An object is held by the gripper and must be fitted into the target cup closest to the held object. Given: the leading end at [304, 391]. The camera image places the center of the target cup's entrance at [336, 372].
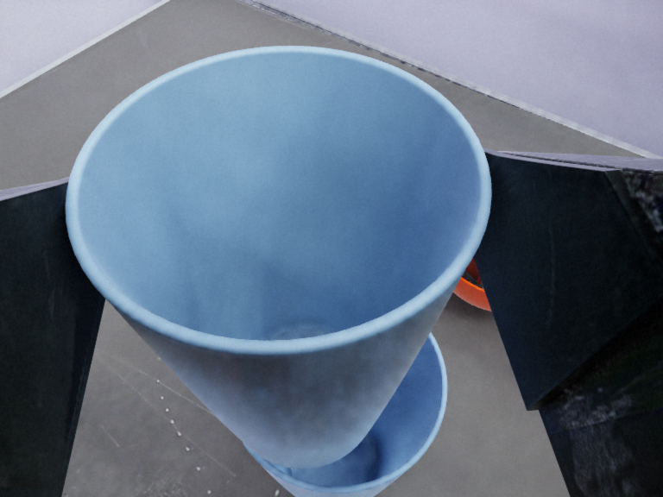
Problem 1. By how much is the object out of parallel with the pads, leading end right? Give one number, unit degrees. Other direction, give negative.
0

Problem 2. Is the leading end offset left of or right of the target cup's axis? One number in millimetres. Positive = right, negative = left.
-12.5

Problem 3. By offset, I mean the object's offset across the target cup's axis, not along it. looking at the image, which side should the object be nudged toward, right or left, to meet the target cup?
right

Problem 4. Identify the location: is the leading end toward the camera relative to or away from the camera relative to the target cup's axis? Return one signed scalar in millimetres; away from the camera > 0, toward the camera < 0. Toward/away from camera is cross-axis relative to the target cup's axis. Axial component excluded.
-8.0

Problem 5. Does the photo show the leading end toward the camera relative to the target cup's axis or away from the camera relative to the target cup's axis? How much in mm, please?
8.0 mm toward

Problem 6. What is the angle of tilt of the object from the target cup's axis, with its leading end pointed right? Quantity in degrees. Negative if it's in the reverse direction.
0

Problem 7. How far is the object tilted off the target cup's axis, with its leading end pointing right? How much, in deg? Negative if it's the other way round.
0

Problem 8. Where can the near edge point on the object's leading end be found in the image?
[304, 469]

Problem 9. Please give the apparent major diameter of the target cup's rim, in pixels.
212

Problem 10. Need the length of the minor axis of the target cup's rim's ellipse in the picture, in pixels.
200

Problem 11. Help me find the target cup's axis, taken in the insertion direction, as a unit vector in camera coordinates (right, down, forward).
[-0.01, 0.60, 0.80]

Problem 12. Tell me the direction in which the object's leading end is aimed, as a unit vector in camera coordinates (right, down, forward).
[-0.01, 0.60, 0.80]

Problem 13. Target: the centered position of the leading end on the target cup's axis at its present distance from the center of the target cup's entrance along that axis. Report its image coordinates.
[336, 370]

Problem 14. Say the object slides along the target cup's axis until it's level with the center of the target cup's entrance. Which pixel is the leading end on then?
[304, 393]
